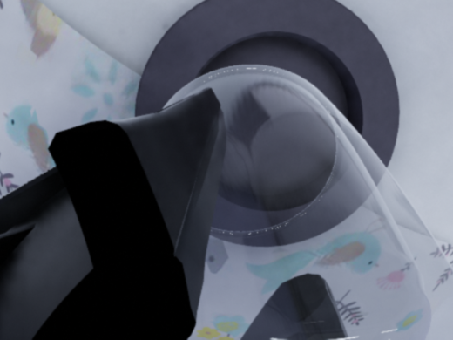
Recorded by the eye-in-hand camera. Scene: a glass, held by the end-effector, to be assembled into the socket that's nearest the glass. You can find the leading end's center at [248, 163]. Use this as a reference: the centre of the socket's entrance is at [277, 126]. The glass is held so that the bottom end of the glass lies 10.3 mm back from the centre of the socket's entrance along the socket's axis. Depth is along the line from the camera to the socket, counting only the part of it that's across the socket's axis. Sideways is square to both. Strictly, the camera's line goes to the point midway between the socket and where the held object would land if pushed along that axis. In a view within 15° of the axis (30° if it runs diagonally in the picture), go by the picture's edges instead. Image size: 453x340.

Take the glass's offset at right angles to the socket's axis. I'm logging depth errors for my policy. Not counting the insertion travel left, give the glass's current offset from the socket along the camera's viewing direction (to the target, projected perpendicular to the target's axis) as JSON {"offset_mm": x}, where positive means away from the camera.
{"offset_mm": 4}
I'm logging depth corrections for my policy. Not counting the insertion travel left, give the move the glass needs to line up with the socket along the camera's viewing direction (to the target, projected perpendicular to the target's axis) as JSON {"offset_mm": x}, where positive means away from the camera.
{"offset_mm": -4}
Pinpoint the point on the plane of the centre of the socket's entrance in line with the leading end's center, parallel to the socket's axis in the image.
[246, 154]
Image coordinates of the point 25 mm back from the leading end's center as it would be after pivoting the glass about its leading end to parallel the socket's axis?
[257, 198]
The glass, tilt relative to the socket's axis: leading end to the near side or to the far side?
near side
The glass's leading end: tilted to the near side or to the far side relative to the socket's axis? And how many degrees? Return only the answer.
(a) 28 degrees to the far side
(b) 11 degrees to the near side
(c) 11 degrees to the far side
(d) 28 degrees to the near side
b
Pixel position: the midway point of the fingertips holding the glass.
[227, 232]
